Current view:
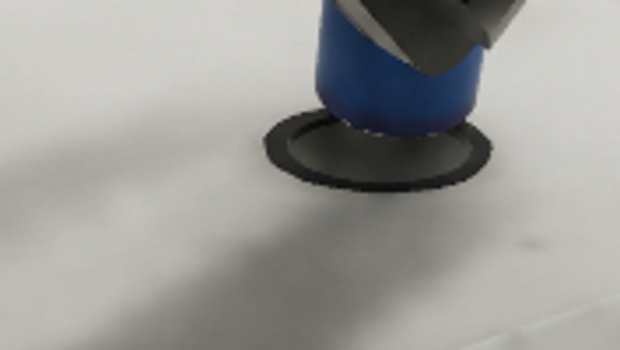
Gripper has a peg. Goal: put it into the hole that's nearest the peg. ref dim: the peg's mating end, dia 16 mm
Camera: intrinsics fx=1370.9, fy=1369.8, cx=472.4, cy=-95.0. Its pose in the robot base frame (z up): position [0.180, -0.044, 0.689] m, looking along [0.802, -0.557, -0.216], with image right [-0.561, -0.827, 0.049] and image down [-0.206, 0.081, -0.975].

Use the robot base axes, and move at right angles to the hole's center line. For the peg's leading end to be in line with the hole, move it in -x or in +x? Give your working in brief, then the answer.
Move right ≈ -1.3 mm, along [-0.52, -0.85, 0.00]
Move away from the camera ≈ -3.6 mm, along [0.85, -0.52, 0.00]
x: -1.3 × -0.52 + -3.6 × 0.85 = -2.4 mm
So: -x
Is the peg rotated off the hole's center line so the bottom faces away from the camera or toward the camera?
Away
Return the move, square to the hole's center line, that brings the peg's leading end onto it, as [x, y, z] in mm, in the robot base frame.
[-2.4, 3.0, 0.0]
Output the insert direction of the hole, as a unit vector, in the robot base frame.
[0.00, 0.00, -1.00]
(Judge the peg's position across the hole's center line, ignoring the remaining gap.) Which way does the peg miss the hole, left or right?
right
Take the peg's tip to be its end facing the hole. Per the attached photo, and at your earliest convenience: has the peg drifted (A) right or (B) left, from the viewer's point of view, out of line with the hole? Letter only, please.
A
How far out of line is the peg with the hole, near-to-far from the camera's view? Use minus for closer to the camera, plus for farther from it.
+3.6 mm
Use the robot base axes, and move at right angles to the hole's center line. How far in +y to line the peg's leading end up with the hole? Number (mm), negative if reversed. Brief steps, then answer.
Move right ≈ -1.3 mm, along [-0.52, -0.85, 0.00]
Move away from the camera ≈ -3.6 mm, along [0.85, -0.52, 0.00]
y: -1.3 × -0.85 + -3.6 × -0.52 = 3.0 mm
So: 3.0
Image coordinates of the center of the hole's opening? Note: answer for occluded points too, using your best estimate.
(380, 144)
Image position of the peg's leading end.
(395, 90)
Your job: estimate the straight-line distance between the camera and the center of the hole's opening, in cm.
13.3 cm
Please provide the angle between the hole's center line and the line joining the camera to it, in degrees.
67
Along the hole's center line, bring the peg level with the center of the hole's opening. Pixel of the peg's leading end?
(394, 130)
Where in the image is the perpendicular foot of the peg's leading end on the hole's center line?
(381, 103)
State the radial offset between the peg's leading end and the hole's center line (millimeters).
3.9
